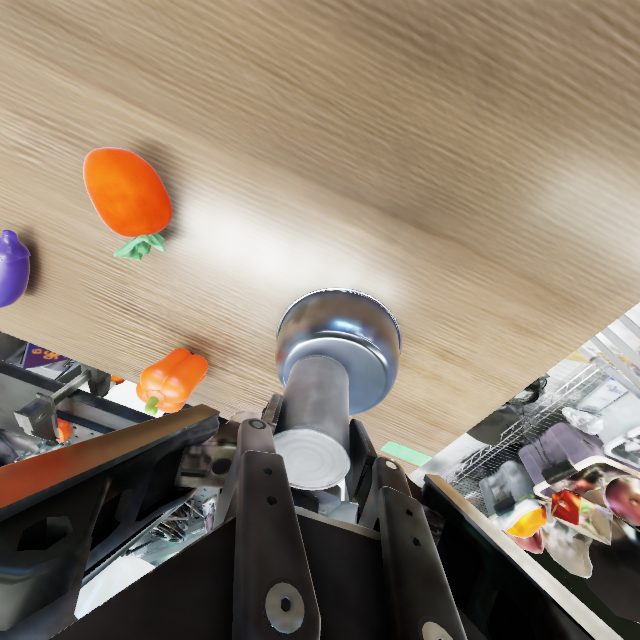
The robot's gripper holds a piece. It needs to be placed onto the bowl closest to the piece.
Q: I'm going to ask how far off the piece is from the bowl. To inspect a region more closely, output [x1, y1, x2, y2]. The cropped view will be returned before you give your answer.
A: [160, 210, 440, 490]
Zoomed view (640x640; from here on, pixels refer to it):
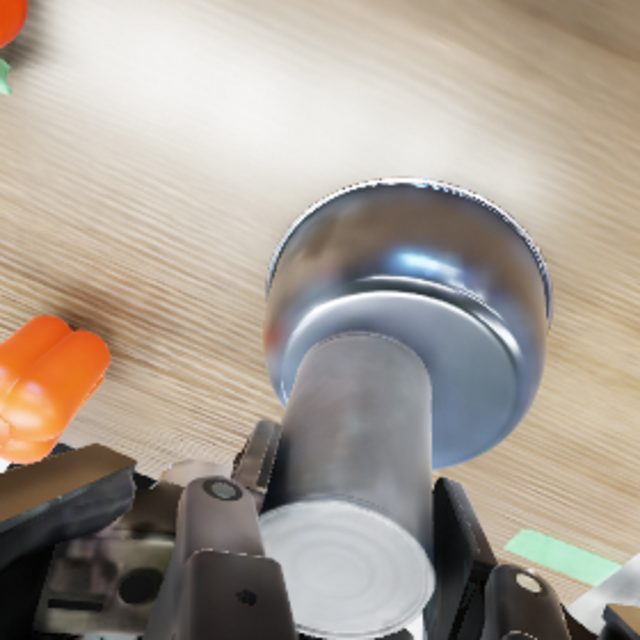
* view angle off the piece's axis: 38°
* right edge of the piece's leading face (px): (430, 397)
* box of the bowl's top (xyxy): [276, 288, 523, 473]
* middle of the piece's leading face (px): (363, 387)
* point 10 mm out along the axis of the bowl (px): (394, 412)
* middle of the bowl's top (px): (396, 390)
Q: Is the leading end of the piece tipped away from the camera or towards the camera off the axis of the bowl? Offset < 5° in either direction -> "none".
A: away
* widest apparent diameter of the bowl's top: 248 px
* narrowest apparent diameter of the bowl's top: 183 px
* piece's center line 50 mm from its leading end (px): (341, 521)
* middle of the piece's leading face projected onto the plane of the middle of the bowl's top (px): (367, 363)
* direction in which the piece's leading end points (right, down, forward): [0.10, -0.40, 0.91]
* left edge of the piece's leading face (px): (296, 377)
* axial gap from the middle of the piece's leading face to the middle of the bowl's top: 11.0 mm
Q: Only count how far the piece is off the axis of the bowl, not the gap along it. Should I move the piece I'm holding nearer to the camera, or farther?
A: I should move it farther.
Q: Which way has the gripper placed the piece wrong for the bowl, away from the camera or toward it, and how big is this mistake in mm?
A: Toward the camera, 9.9 mm.
